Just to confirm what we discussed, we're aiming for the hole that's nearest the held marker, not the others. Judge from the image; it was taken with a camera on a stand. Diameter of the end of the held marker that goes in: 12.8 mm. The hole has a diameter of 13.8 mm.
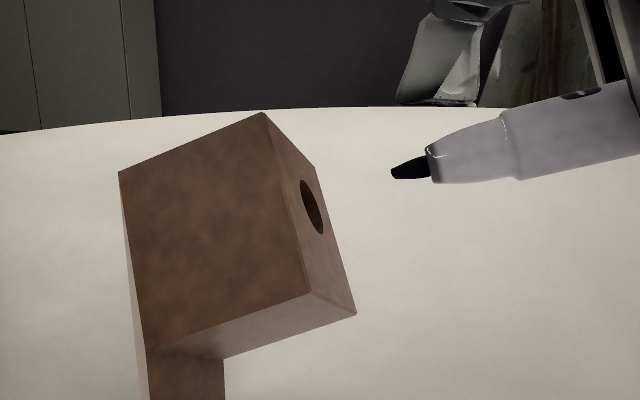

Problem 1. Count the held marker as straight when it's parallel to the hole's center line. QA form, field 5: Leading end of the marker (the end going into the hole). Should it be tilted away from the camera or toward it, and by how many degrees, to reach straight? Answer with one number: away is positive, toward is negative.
3°
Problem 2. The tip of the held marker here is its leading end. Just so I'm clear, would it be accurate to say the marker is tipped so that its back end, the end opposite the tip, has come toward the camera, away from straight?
No
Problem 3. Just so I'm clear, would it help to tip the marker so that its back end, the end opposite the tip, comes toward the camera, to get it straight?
Yes
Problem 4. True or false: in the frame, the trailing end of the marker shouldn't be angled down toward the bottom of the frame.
True
